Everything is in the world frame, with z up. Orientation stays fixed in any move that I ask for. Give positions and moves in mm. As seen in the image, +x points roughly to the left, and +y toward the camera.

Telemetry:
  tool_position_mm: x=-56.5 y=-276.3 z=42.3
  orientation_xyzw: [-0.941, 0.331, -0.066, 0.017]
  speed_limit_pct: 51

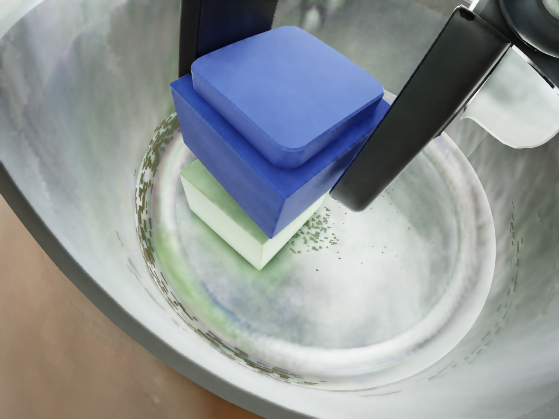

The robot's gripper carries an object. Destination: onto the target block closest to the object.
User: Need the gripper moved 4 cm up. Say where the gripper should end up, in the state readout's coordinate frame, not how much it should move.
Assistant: x=-56.5 y=-276.3 z=82.3
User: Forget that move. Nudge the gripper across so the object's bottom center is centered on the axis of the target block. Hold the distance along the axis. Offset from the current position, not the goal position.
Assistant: x=3.3 y=-2.8 z=0.0
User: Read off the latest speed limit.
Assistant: 51%
